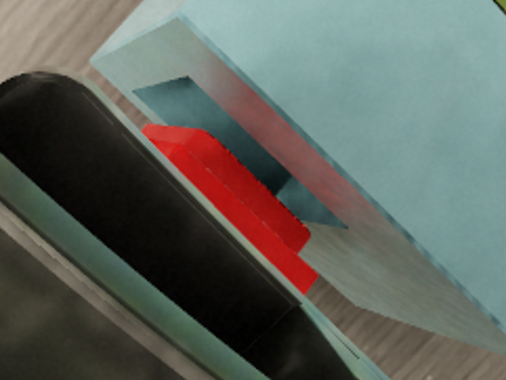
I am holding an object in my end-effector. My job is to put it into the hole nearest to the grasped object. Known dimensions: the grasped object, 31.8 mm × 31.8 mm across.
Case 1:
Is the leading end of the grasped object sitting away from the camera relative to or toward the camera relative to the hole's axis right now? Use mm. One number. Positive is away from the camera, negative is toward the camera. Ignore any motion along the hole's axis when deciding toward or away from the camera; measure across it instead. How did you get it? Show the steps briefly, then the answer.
Leading end at [227, 177], hole at [231, 154]
Gap along the axis ≈ 2.9 mm
Pushed straight in, it lands at [237, 164]
Its miss has a component of 2.8 px away from the camera
Scale that way ≈ 1.33 px/mm
Offset = 2.8 / 1.33 = 2.1 mm
=> 2.1
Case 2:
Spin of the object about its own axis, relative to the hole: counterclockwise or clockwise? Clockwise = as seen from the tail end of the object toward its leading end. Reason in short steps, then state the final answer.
Across its leading end, its midline runs from [172, 123] to [277, 226]
Matched to the hole, that would run from [168, 123] to [282, 227]
So it's rolled about 7° clockwise
=> clockwise
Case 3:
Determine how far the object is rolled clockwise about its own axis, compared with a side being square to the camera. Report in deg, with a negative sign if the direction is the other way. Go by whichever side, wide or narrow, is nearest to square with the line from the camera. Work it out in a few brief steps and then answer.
Across its leading end, its midline runs from [172, 123] to [277, 226]
Square to the camera, that would run from [164, 127] to [289, 226]
So it's rolled about 24° clockwise
=> 24
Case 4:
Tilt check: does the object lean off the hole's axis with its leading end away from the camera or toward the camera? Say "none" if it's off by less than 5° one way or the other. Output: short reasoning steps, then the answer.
If it were straight, the object would be seen about 79° from end-on
It's seen about 77° from end-on
Its tail end leans 79 - 77 = 2° toward the camera, so its leading end points away from the camera
=> none
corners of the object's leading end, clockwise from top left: [143, 120], [208, 127], [320, 238], [241, 215]
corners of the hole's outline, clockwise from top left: [130, 90], [187, 75], [350, 229], [262, 212]
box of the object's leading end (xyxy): [143, 120, 320, 238]
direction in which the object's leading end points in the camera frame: [0.62, -0.71, 0.33]
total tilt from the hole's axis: 2°
